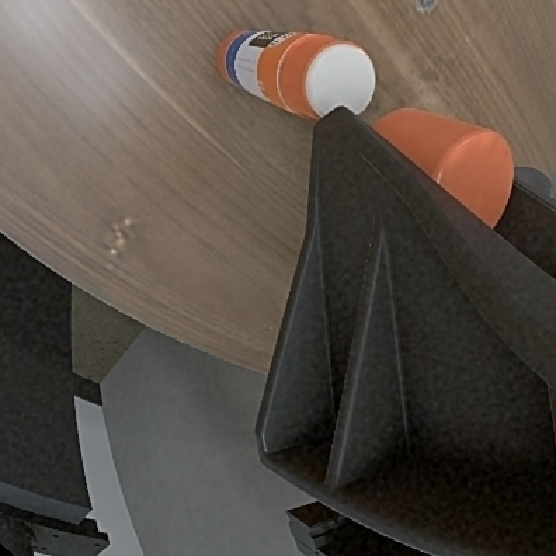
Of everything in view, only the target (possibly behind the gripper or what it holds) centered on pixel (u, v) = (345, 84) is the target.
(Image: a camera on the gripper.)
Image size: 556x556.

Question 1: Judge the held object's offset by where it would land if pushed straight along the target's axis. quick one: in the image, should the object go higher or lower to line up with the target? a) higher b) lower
a

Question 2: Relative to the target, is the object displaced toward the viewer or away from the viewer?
Away from the viewer
